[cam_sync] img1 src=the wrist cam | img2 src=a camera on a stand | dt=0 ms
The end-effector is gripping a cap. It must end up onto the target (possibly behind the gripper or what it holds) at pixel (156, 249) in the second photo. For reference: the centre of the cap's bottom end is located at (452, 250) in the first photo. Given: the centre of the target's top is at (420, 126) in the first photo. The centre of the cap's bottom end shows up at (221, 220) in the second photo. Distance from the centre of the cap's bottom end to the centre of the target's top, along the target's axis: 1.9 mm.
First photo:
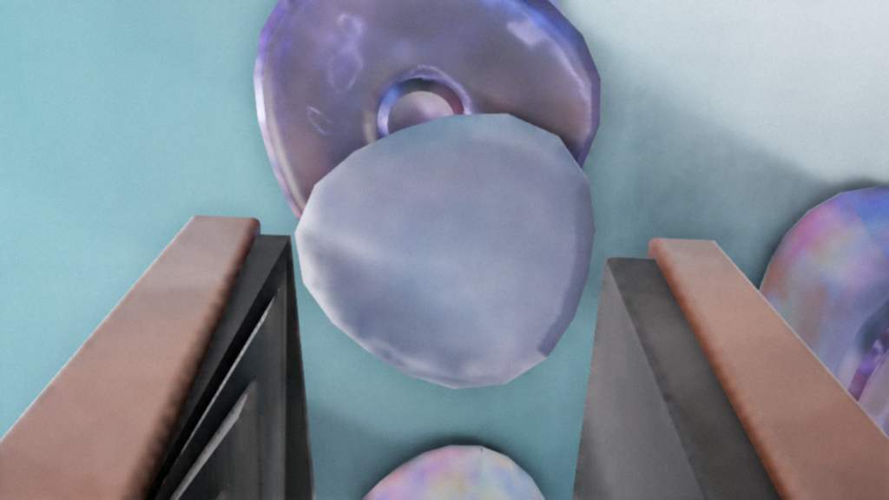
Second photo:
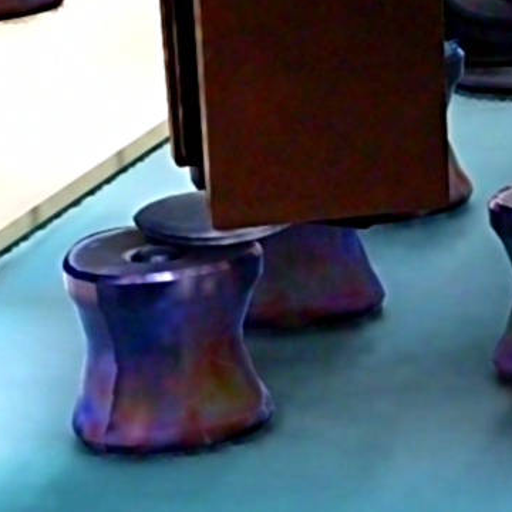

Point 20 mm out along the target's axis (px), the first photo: (418, 247)
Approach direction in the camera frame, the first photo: [-0.02, -0.41, 0.91]
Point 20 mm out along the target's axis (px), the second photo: (144, 79)
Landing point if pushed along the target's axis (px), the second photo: (222, 236)
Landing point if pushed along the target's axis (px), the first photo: (451, 238)

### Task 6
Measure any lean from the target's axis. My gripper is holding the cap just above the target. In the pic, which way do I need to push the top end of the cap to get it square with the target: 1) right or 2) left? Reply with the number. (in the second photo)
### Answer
1

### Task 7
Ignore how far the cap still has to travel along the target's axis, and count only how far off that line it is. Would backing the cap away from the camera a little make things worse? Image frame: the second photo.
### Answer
Yes

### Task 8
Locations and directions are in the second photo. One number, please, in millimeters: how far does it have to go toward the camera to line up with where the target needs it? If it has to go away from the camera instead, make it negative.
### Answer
+3.5 mm
